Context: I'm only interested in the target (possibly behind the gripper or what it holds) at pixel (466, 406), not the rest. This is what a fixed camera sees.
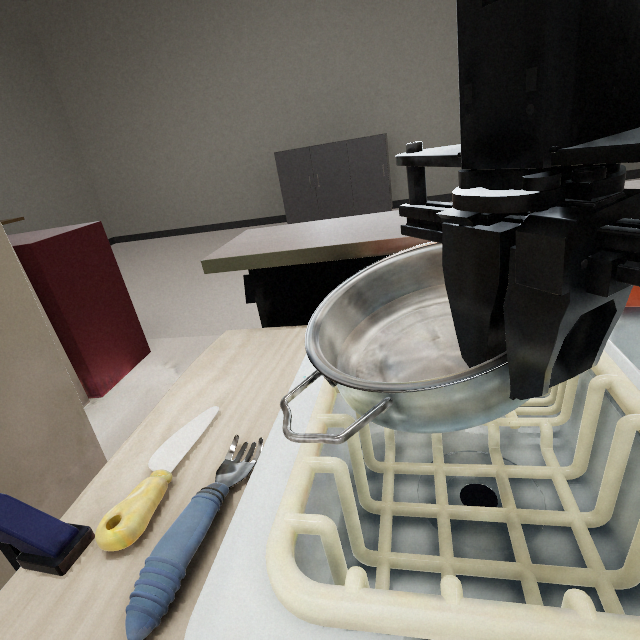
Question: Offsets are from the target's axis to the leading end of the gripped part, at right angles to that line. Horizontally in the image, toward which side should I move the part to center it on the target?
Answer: The right.
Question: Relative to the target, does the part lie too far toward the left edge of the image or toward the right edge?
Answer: It lies too far toward the left edge.
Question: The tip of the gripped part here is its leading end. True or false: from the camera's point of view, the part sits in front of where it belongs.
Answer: False
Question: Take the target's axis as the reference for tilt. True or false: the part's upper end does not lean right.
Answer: true
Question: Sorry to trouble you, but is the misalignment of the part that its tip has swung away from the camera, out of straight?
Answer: Yes
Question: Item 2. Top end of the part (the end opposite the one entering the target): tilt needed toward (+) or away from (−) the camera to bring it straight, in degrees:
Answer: -10°
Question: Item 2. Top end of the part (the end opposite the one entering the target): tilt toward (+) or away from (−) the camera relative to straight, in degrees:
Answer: 10°
